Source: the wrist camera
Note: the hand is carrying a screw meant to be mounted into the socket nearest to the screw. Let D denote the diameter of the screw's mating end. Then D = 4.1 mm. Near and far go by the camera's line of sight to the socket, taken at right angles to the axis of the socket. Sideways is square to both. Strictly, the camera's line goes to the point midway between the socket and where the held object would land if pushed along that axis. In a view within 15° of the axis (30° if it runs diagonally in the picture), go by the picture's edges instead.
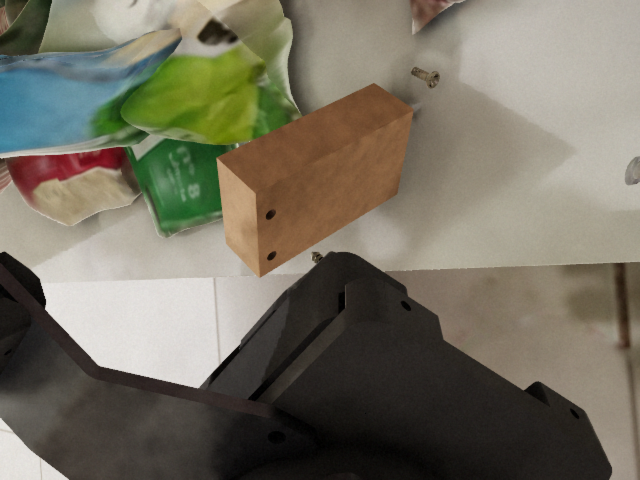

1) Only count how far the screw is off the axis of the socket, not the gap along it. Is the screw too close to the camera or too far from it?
Too far
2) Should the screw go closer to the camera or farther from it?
Closer
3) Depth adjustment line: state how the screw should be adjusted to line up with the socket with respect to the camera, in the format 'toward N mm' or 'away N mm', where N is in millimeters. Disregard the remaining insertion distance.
toward 4.0 mm
